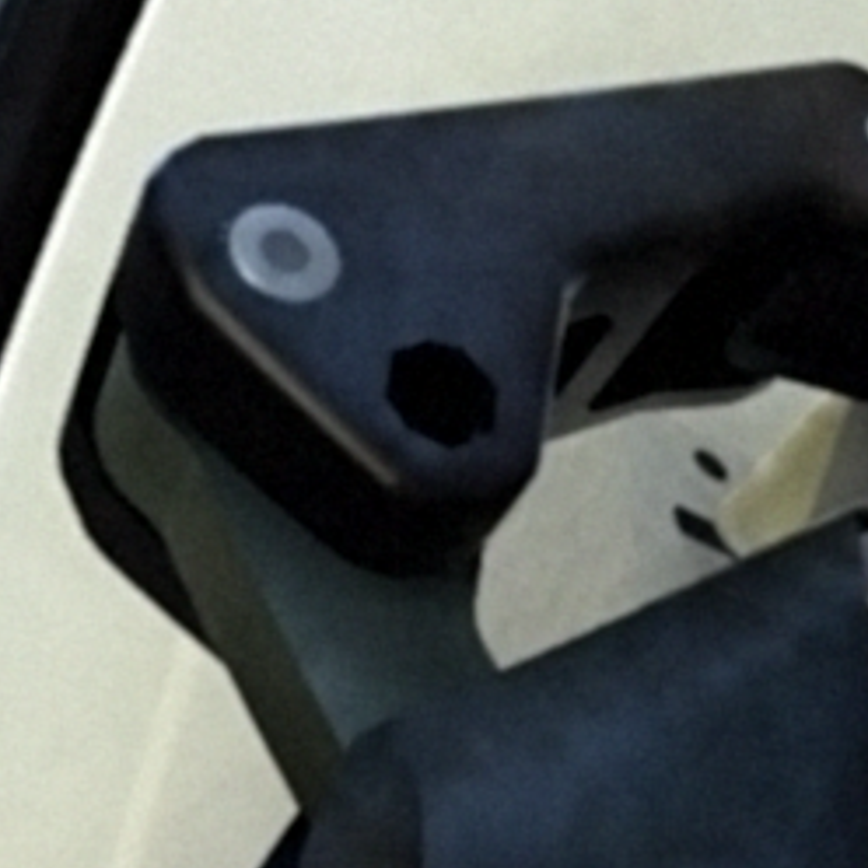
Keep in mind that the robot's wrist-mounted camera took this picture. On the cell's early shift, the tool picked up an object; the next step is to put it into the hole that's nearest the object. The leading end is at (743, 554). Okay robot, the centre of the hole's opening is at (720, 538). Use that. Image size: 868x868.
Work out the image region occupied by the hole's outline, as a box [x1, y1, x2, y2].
[673, 505, 766, 571]

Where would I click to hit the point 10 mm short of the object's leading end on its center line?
(788, 505)

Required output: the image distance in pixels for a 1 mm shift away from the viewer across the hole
3.9

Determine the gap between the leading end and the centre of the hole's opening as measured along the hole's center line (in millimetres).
2.8

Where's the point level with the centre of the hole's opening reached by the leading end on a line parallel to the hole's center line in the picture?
(730, 567)

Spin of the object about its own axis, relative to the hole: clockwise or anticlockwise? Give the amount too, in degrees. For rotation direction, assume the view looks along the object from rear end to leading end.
19 degrees clockwise

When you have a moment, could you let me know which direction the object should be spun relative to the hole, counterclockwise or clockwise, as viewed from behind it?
Counterclockwise

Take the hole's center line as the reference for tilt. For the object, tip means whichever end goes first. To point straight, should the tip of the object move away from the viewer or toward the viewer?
toward

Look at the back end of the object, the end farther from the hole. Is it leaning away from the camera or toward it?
Toward it

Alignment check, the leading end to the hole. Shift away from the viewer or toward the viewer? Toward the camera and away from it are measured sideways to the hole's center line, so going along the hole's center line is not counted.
Away

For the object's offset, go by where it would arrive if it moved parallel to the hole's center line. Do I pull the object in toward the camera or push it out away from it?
Push it out away from the camera, 3.6 mm.

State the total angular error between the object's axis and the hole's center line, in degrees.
5
